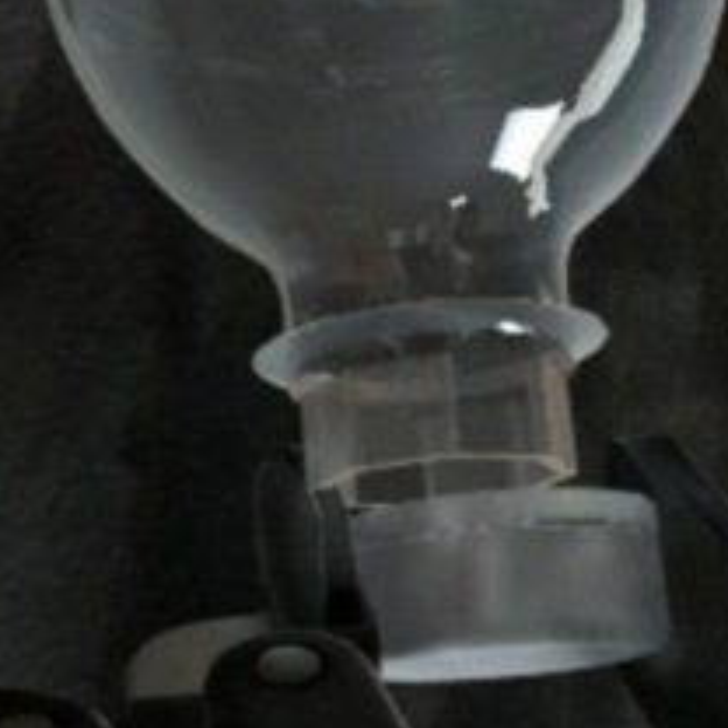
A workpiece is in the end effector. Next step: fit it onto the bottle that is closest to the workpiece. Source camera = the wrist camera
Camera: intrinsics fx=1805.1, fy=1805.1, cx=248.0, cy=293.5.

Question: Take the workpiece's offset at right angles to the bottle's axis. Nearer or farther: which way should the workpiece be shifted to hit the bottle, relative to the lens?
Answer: Nearer

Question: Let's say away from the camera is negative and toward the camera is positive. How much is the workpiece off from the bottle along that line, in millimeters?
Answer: -2.7 mm

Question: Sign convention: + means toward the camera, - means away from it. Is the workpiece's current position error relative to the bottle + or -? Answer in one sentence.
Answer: The error is -.

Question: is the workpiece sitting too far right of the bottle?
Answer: yes

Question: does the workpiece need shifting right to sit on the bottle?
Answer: no

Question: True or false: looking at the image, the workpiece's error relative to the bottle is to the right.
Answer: True
